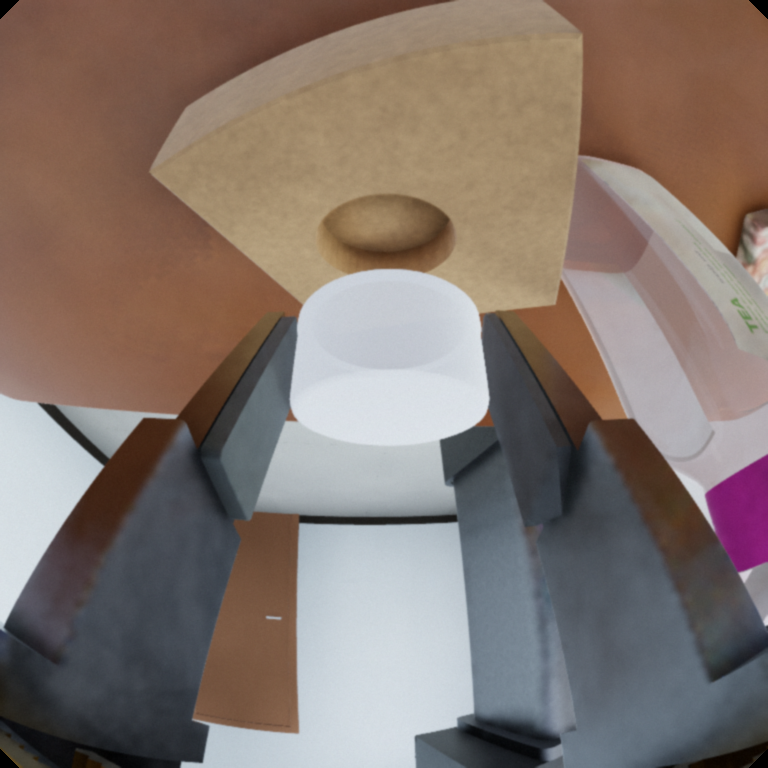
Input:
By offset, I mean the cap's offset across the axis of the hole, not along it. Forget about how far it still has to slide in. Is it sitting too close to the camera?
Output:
Yes
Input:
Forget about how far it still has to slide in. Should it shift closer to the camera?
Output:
No
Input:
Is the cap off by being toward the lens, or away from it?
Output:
Toward the lens, 11.5 mm.
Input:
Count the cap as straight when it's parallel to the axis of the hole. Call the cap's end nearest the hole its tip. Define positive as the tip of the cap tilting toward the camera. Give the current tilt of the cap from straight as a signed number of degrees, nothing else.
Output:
-10.5
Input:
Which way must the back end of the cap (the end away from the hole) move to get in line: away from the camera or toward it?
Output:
Away from the camera
